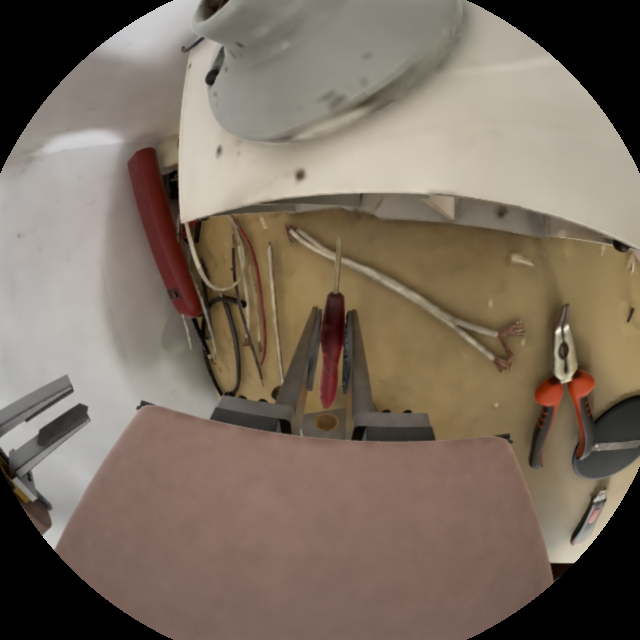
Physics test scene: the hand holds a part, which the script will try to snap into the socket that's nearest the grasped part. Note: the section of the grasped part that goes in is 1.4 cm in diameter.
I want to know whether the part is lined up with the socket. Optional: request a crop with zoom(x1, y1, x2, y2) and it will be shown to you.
zoom(280, 340, 380, 440)
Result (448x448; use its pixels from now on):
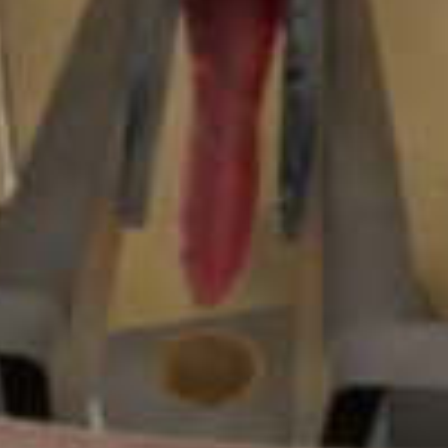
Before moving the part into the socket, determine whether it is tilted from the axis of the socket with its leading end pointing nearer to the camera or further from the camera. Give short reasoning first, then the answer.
Leading end at x=207, y=303
50 mm back along its center line: x=223, y=118
If it were straight, that would be at x=203, y=87
The difference has a component of 27.2 px nearer to the camera
At about 3.26 px/mm, that's 27.2 / 3.26 = 8.3 mm
Its back end leans asin(8.3 / 50) = 10° that way, so its leading end points further from the camera
Final answer: Further
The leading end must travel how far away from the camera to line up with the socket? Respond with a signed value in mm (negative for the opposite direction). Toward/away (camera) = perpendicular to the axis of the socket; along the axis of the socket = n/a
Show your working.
Leading end at x=207, y=303, socket at x=207, y=367
Gap along the axis ≈ 18.3 mm
Pushed straight in, it lands at x=208, y=367
Its miss has a component of 0.1 px further from the camera
Scale that way ≈ 3.48 px/mm
Offset = 0.1 / 3.48 = 0.0 mm
Final answer: 0.0
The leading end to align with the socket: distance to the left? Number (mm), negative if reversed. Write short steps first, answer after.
Leading end at x=207, y=303, socket at x=207, y=367
Gap along the axis ≈ 18.3 mm
Pushed straight in, it lands at x=208, y=367
Its miss has a component of 1.1 px to the right
Scale that way ≈ 4.92 px/mm
Offset = 1.1 / 4.92 = 0.2 mm
Final answer: +0.2
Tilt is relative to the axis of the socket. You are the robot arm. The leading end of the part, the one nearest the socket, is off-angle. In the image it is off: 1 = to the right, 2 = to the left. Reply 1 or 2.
2
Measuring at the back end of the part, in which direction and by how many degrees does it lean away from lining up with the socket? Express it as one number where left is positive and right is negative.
-4°
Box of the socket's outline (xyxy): [159, 334, 255, 402]
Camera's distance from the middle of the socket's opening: 22.8 cm
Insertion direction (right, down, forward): [0.03, 0.92, 0.38]
